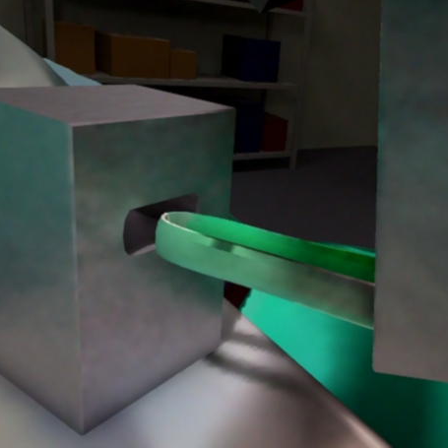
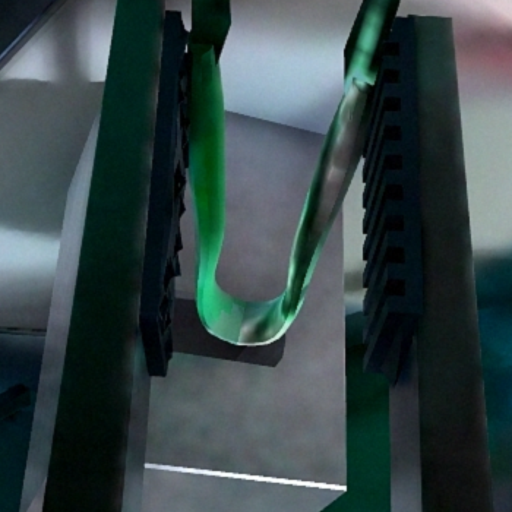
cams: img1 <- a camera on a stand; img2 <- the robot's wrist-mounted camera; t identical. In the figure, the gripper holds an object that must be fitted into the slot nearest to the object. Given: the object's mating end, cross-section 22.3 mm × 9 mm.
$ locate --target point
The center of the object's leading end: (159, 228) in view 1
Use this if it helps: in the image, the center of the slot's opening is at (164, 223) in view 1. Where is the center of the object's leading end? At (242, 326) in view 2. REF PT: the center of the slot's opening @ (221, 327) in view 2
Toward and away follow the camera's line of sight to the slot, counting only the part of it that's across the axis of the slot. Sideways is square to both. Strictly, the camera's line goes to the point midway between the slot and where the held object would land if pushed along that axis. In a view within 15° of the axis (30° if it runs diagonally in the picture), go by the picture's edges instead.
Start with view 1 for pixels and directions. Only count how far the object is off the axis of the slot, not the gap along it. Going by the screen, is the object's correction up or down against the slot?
The correction is up on the screen.

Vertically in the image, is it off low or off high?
Low

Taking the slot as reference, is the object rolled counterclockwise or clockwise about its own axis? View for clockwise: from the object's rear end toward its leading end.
clockwise

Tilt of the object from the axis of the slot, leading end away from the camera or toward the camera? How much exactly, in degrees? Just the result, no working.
toward, 13°

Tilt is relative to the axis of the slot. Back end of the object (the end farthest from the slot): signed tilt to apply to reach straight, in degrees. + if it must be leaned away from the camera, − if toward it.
-13°

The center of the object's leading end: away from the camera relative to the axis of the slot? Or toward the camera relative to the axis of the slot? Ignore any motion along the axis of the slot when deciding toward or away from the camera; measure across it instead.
toward

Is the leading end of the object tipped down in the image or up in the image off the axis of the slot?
down

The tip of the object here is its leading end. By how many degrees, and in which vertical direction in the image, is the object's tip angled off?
6° down

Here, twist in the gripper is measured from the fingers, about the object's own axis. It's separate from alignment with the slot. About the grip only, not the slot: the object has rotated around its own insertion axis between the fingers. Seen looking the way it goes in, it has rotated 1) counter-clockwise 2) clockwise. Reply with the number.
2

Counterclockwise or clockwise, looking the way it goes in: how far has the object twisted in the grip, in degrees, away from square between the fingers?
clockwise, 7 degrees

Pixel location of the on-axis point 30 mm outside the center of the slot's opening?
(254, 260)

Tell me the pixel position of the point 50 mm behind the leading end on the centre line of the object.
(348, 282)

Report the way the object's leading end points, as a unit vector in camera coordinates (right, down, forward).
[-0.94, -0.24, 0.24]

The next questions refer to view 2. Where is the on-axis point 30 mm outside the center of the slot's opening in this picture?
(274, 253)

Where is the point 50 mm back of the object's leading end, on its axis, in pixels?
(267, 170)

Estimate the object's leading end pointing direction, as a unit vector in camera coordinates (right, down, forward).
[-0.18, 0.56, 0.81]

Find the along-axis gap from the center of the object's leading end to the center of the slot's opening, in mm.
2.3 mm

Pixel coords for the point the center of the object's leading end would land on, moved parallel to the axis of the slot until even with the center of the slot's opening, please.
(239, 331)

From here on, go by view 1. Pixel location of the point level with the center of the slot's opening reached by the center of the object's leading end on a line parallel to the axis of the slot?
(153, 226)

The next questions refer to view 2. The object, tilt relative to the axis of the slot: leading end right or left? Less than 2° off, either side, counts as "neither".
right

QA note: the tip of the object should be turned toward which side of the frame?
Left
